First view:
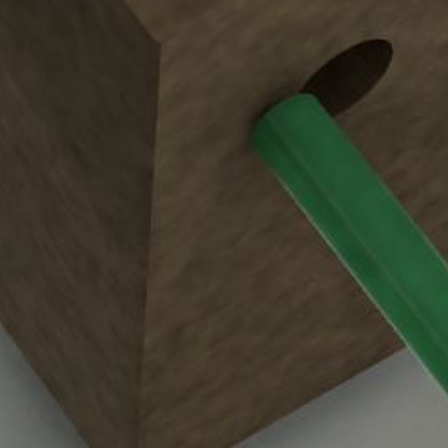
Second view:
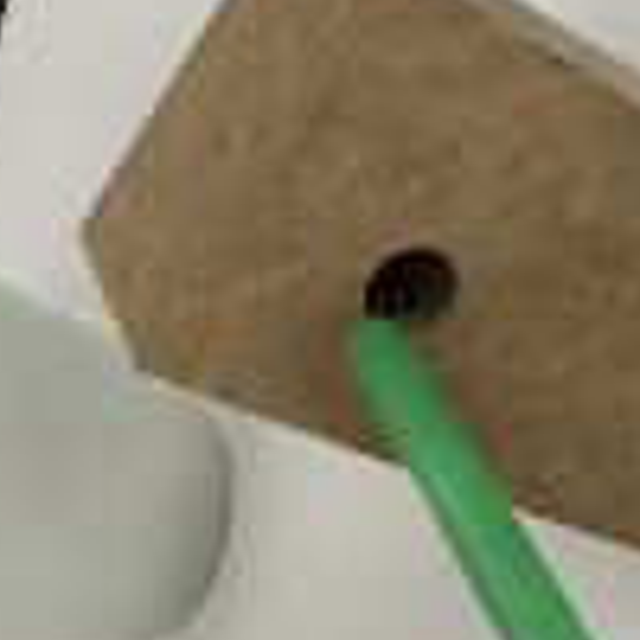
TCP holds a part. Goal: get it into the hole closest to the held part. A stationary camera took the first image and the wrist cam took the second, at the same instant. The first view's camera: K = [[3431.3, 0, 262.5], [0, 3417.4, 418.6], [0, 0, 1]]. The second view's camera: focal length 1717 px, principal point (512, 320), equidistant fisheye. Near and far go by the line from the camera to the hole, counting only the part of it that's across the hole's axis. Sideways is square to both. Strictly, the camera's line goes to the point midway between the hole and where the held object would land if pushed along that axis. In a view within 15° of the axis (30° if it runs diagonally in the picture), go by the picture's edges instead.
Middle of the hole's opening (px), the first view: (342, 82)
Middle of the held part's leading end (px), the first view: (284, 121)
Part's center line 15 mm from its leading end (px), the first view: (375, 238)
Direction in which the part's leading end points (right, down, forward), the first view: [-0.55, -0.74, 0.40]
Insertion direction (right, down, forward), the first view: [-0.56, -0.75, 0.35]
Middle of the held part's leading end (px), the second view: (375, 345)
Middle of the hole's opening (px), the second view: (411, 291)
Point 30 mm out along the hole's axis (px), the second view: (524, 445)
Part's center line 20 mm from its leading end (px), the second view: (434, 447)
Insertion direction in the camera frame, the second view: [-0.41, -0.52, 0.75]
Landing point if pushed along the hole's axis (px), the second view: (372, 340)
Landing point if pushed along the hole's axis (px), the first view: (278, 114)

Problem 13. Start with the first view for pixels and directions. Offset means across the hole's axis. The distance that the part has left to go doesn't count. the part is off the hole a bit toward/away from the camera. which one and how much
toward, 3.3 mm

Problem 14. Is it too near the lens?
Yes

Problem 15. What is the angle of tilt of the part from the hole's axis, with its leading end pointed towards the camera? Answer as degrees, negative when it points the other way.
-3

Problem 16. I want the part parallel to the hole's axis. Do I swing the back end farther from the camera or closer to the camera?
Farther

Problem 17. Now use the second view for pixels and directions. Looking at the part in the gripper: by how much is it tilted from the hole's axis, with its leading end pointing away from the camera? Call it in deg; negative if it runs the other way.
2

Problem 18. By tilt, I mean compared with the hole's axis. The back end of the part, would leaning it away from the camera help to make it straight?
Yes

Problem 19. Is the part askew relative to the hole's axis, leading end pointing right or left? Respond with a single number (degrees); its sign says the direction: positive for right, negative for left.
2

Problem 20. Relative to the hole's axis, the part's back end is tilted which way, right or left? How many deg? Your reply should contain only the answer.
2° left
